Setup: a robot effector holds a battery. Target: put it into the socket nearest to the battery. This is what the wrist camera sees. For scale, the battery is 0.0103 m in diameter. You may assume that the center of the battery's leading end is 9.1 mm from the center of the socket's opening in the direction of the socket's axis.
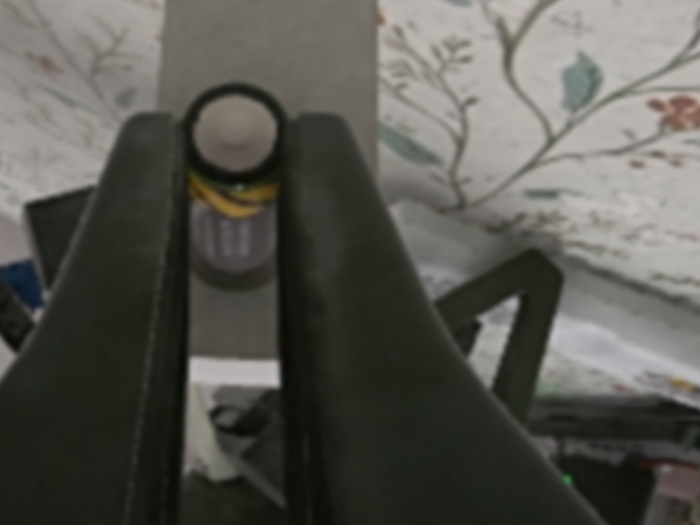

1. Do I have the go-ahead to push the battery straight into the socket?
Yes. It's lined up and straight, so push it straight in.
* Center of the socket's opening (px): (236, 236)
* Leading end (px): (235, 233)
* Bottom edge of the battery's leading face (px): (235, 272)
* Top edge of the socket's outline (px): (235, 181)
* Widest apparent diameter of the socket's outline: 117 px
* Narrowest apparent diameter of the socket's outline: 110 px
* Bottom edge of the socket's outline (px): (237, 292)
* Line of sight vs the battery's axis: 12.4 degrees
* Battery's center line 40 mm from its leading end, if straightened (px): (235, 146)
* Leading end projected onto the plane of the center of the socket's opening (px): (235, 247)
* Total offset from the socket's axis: 1.6 mm
